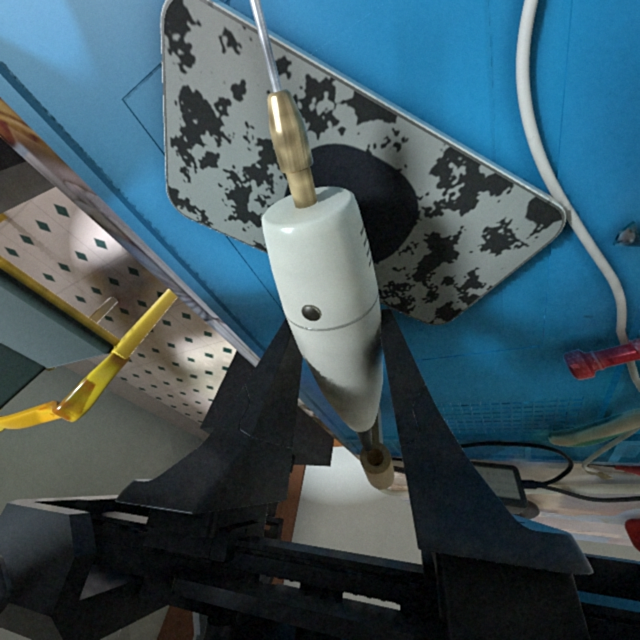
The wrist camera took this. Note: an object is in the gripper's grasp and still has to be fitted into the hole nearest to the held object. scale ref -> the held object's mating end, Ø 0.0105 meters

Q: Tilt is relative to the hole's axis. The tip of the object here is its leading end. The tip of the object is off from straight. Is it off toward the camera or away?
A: toward
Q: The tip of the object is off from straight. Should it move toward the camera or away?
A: away
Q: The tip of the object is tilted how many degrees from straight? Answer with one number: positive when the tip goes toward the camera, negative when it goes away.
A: +2°
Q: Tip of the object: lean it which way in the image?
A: Right
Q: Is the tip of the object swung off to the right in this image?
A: No.
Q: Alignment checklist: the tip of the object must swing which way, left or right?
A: right
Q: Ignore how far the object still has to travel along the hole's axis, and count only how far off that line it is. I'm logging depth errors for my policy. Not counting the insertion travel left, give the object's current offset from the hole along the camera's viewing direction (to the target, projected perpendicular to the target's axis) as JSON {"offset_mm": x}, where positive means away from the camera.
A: {"offset_mm": 7}
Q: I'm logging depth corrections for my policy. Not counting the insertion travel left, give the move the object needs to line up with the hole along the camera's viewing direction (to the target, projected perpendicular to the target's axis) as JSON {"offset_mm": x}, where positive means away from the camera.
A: {"offset_mm": -7}
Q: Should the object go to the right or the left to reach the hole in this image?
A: The right
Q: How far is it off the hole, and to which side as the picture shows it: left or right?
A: 3 mm to the left
